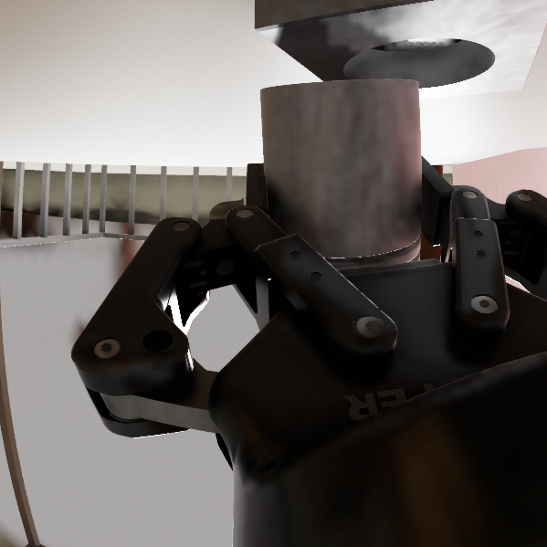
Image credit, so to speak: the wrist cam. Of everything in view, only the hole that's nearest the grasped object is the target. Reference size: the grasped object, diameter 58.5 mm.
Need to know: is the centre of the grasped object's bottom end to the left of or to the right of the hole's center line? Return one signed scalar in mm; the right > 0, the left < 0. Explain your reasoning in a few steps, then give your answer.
Leading end at [339, 85], hole at [419, 67]
Gap along the axis ≈ 7.7 mm
Pushed straight in, it lands at [338, 65]
Its miss has a component of 81.4 px to the left
Scale that way ≈ 2.61 px/mm
Offset = 81.4 / 2.61 = 31.2 mm
Final answer: -31.2
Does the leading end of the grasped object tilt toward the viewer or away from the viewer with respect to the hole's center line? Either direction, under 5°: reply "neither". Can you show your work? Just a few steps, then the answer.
If it were straight, the grasped object would be seen about 74° from end-on
It's seen about 87° from end-on
Its rear end leans 87 - 74 = 13° away from the viewer, so its leading end points toward the viewer
Final answer: Toward
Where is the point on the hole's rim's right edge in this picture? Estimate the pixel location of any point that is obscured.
[493, 64]
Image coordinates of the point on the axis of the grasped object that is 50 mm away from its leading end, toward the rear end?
[343, 219]
